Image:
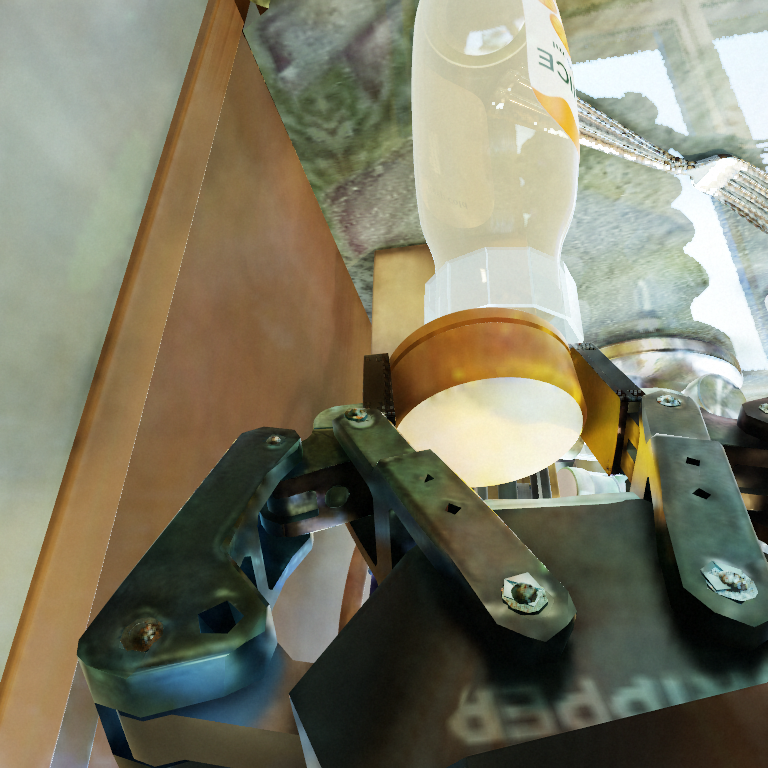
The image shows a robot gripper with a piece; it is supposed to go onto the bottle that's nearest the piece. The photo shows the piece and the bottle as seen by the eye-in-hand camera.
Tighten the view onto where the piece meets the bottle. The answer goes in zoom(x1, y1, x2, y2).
zoom(310, 170, 680, 540)
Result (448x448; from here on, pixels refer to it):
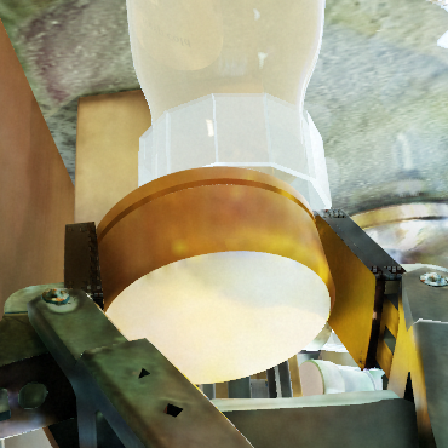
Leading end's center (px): [200, 246]
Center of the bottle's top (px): [231, 218]
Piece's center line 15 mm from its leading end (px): [210, 294]
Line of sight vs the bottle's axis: 59°
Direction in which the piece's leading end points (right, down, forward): [-0.04, -0.74, 0.67]
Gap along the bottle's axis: 9.7 mm
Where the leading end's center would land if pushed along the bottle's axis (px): [198, 212]
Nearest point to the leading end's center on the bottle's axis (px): [233, 252]

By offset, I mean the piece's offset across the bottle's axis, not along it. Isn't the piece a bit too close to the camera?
Yes

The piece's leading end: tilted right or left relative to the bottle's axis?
Left

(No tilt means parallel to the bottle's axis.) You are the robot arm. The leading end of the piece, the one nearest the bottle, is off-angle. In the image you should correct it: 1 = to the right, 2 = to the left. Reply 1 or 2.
1

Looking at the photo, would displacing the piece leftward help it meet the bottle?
No

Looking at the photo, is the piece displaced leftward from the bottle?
Yes

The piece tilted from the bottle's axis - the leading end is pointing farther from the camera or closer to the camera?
Farther
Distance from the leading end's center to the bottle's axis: 8.7 mm
